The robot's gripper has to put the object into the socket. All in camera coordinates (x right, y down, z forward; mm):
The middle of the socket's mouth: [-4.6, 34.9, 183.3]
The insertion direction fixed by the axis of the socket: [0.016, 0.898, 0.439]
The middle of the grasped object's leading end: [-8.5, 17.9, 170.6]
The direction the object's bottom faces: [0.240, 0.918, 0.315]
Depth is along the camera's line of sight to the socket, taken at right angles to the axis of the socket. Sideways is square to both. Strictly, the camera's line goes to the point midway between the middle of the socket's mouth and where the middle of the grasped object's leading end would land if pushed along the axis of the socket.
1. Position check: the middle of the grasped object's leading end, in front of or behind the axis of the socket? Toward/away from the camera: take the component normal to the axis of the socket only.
In front

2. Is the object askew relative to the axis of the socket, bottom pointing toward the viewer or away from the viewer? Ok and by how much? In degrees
Toward, 8°

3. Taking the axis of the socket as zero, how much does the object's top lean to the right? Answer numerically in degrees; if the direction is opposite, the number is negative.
-13

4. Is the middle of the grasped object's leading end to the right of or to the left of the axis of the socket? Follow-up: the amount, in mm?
Left, 3.8 mm
